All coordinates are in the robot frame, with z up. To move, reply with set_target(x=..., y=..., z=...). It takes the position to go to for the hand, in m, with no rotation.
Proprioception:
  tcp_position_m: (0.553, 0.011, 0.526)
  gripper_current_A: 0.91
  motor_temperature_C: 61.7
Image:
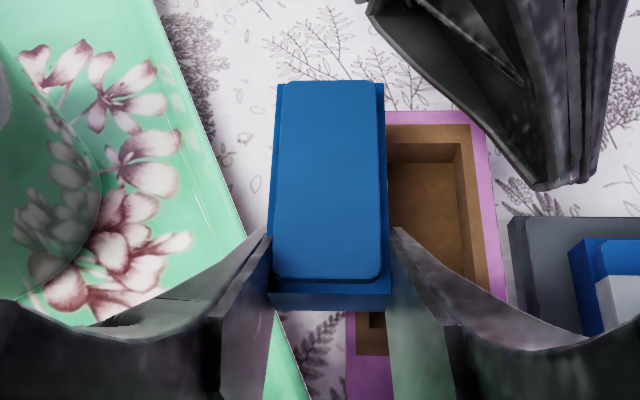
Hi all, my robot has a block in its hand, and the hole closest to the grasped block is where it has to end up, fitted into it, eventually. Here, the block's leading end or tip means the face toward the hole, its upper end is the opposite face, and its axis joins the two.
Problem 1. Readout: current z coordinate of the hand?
0.526

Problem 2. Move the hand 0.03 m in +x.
set_target(x=0.583, y=0.011, z=0.526)
